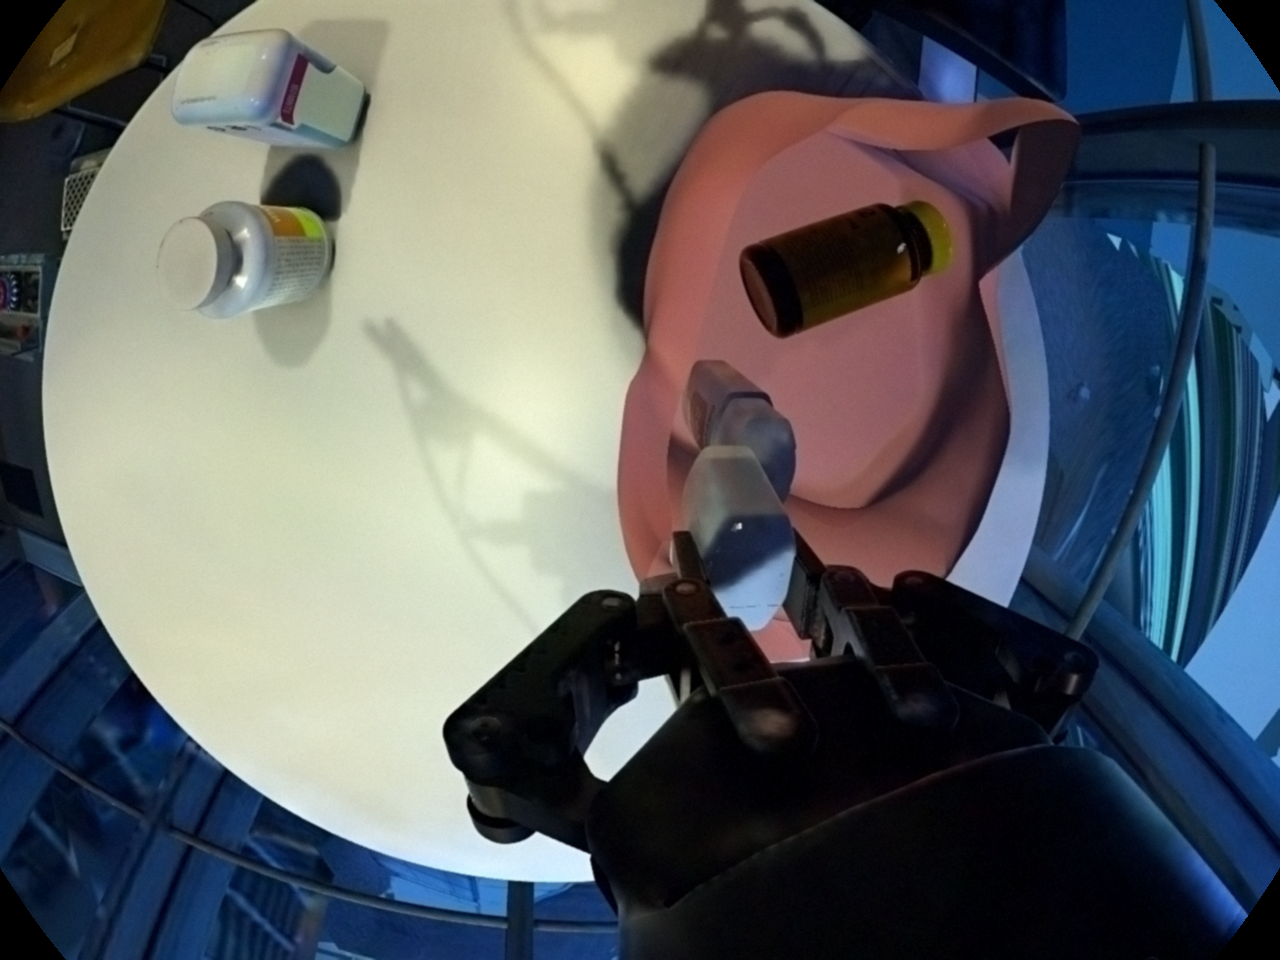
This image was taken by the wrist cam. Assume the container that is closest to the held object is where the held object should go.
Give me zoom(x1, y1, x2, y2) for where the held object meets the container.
zoom(570, 330, 860, 620)
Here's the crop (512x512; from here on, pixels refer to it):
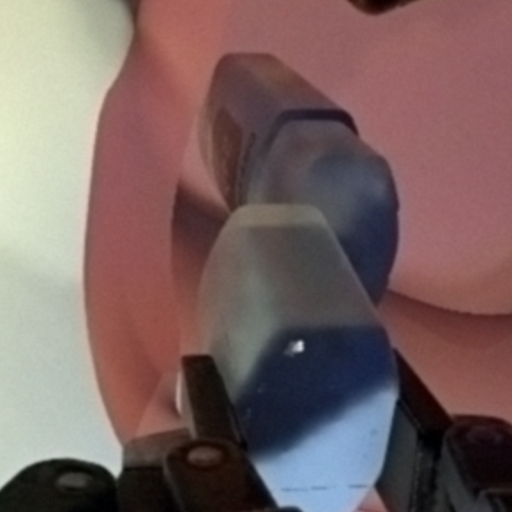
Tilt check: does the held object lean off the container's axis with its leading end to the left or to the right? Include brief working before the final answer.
Leading end at (267, 303)
30 mm back along its center line: (296, 390)
If it were straight, that would be at (304, 377)
The difference has a component of 6.2 px to the left
At about 5.36 px/mm, that's 6.2 / 5.36 = 1.2 mm
Its back end leans asin(1.2 / 30) = 2° that way, so its leading end points to the right
Answer: Right
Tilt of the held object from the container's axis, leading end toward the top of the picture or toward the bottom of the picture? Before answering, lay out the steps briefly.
Leading end at (267, 303)
30 mm back along its center line: (296, 390)
If it were straight, that would be at (304, 377)
The difference has a component of 13.5 px toward the bottom of the picture
At about 4.78 px/mm, that's 13.5 / 4.78 = 2.8 mm
Its back end leans asin(2.8 / 30) = 5° that way, so its leading end points toward the top of the picture
Answer: Up
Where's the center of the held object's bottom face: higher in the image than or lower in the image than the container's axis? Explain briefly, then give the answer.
Leading end at (267, 303), container at (341, 247)
Gap along the axis ≈ 2.7 mm
Pushed straight on, it lands at (264, 297)
Its miss has a component of 47.9 px toward the bottom of the picture
Scale that way ≈ 4.38 px/mm
Offset = 47.9 / 4.38 = 10.9 mm
Answer: Lower
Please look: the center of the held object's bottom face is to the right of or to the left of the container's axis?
Left
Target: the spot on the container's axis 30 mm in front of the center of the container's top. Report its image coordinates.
(390, 311)
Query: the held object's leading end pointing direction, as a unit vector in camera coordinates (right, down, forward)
[-0.04, -0.49, 0.87]
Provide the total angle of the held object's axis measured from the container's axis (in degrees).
6
